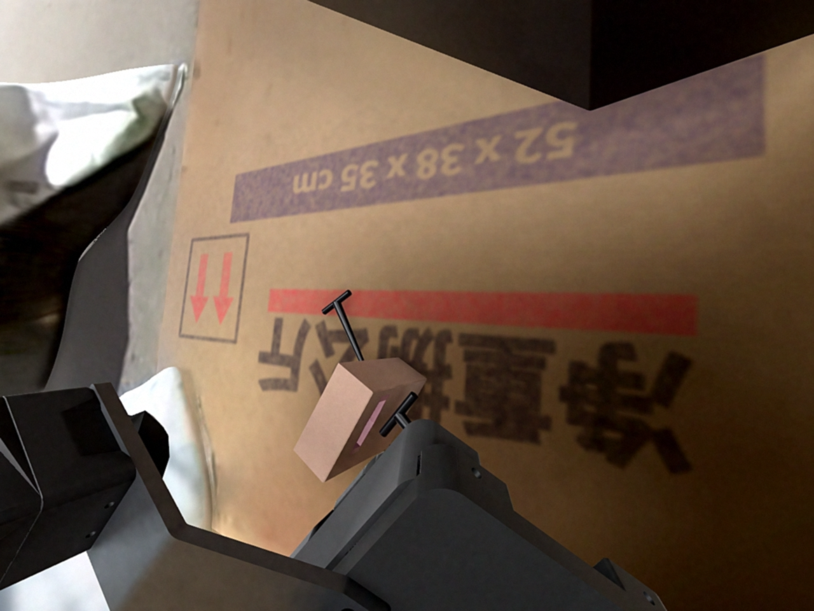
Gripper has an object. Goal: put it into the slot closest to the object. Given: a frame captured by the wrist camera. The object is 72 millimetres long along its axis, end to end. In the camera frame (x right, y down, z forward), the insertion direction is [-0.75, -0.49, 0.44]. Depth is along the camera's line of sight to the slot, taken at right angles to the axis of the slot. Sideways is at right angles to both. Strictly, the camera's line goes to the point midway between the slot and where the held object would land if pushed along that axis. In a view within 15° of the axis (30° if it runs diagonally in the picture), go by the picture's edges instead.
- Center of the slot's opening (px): x=369, y=424
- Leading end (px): x=395, y=411
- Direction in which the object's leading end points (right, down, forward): [-0.63, -0.61, 0.48]
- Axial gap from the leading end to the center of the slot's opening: 7.9 mm
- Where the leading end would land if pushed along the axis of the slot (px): x=384, y=401

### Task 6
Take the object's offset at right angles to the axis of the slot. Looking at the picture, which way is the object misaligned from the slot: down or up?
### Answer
Up

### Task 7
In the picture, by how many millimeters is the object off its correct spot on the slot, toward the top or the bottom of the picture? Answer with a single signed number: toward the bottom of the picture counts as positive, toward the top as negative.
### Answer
-13.7 mm

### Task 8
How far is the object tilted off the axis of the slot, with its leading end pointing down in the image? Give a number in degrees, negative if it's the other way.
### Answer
-10

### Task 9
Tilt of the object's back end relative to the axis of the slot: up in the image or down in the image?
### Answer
Down
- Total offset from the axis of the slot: 14.5 mm
